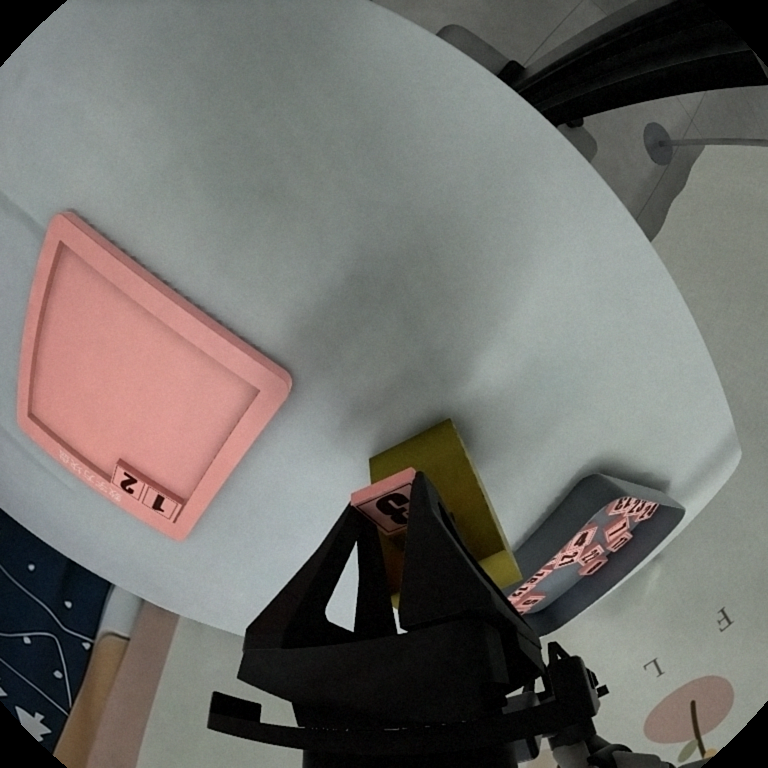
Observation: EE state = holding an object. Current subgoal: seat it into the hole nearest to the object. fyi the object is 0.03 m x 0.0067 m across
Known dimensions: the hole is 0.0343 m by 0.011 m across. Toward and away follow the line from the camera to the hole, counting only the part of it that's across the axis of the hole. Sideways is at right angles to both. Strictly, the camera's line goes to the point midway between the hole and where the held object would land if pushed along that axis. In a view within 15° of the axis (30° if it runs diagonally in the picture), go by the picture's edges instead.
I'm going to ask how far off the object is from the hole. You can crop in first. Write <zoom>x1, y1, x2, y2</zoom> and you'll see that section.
<zoom>370, 440, 490, 560</zoom>
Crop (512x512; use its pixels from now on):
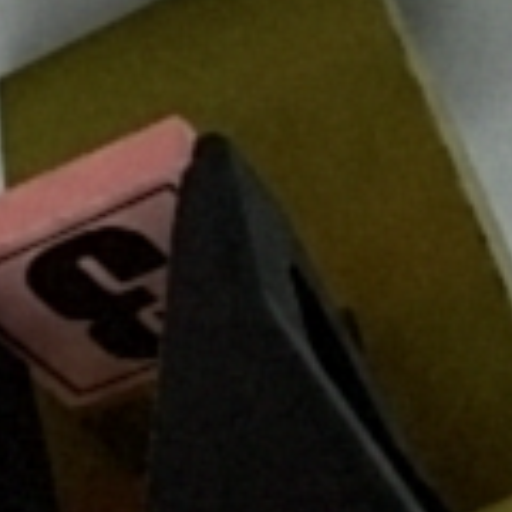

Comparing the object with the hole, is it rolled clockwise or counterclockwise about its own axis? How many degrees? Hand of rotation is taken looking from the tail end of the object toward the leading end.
clockwise, 4°

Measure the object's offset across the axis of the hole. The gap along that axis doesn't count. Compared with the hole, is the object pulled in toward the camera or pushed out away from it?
Pushed out
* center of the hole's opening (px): (219, 403)
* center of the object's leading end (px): (190, 338)
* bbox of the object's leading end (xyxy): [69, 262, 320, 409]
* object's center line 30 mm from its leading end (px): (43, 199)
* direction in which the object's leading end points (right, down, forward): [0.52, 0.69, 0.50]
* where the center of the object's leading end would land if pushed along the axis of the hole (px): (216, 369)
